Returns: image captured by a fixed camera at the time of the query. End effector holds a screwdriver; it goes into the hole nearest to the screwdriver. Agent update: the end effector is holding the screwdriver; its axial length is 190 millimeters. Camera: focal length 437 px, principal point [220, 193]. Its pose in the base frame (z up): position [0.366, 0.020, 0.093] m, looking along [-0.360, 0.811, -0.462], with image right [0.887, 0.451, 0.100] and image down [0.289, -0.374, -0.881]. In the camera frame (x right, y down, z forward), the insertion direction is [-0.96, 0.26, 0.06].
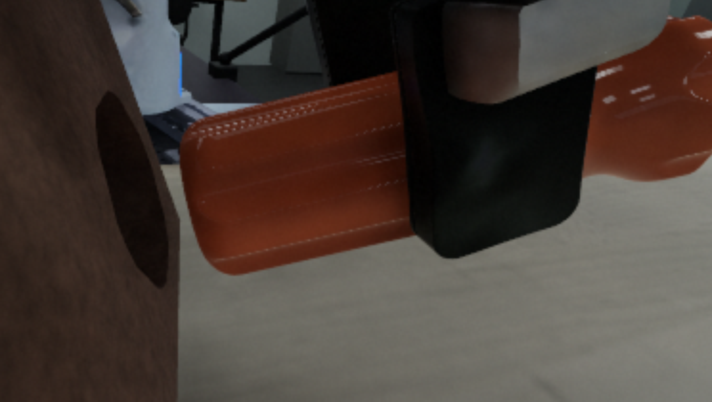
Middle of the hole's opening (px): [138, 189]
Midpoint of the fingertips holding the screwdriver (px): [430, 180]
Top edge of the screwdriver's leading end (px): [176, 137]
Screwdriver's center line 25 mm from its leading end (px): [325, 172]
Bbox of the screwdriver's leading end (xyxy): [174, 137, 207, 269]
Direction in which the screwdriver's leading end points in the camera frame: [-0.97, 0.23, 0.03]
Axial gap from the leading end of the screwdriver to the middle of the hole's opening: 7.9 mm
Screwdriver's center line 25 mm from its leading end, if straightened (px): [325, 168]
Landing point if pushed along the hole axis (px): [151, 214]

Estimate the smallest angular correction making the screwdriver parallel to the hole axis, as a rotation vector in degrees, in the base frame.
[1, -2, 0]

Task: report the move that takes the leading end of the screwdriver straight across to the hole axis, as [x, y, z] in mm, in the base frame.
[-0.9, -2.8, 6.0]

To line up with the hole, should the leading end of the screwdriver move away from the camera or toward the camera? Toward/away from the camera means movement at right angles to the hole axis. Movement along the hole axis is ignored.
Toward

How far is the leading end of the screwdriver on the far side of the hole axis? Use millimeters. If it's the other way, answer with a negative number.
+4.6

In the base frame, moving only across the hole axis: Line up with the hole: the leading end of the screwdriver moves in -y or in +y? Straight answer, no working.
-y

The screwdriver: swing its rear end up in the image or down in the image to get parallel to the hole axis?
Up

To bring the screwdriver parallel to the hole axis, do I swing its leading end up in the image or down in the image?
Down

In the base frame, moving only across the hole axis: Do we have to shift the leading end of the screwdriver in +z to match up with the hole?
Yes
